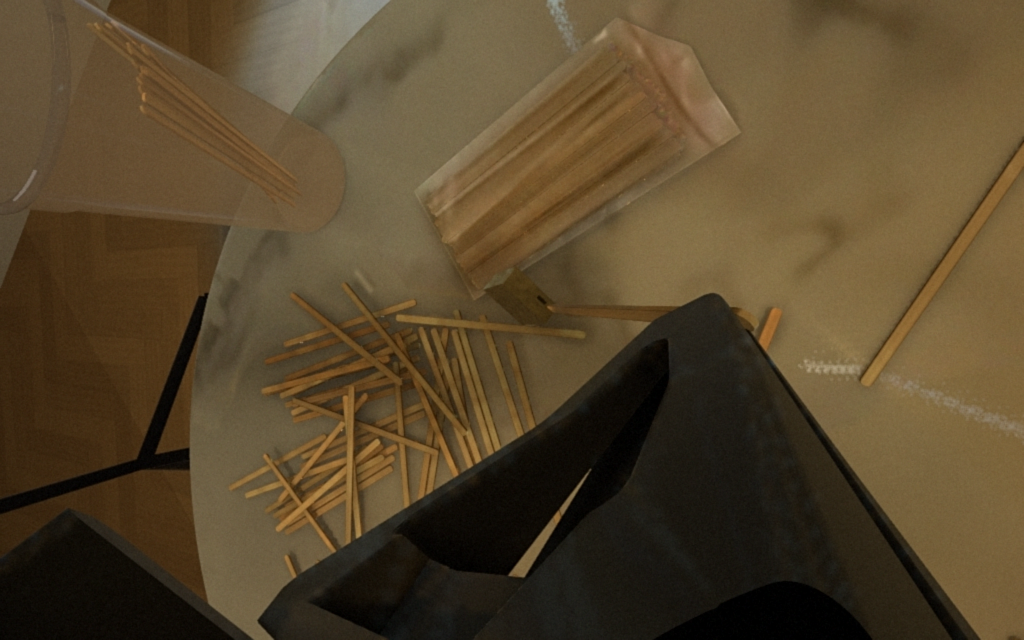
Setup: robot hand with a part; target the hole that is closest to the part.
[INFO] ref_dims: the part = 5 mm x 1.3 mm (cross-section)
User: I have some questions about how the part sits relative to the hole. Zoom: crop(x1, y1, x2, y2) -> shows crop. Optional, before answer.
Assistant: crop(510, 260, 610, 360)
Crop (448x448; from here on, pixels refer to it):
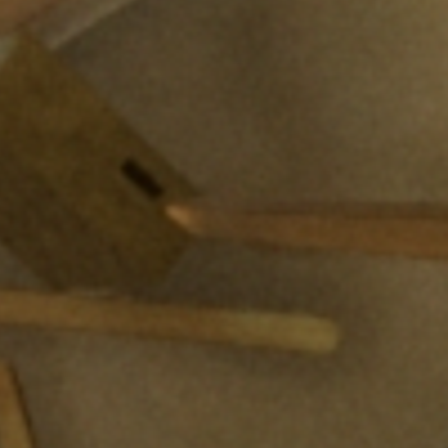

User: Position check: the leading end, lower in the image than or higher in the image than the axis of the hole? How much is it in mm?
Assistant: Lower, 4.7 mm

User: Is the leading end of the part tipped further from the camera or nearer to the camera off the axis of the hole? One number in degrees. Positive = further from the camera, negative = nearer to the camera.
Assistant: +13

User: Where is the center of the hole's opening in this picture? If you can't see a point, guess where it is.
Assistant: [142, 179]

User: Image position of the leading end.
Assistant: [182, 217]

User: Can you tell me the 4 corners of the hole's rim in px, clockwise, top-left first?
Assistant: [129, 155], [165, 189], [154, 203], [118, 169]

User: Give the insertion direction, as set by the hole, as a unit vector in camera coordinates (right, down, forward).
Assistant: [-0.36, 0.02, 0.93]

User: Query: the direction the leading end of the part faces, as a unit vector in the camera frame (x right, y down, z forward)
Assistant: [-0.16, -0.04, 0.99]

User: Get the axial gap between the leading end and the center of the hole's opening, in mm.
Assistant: 9.9 mm

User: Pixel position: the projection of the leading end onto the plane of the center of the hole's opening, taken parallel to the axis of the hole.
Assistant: [142, 222]

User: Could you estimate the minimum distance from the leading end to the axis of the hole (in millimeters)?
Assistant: 4.7 mm
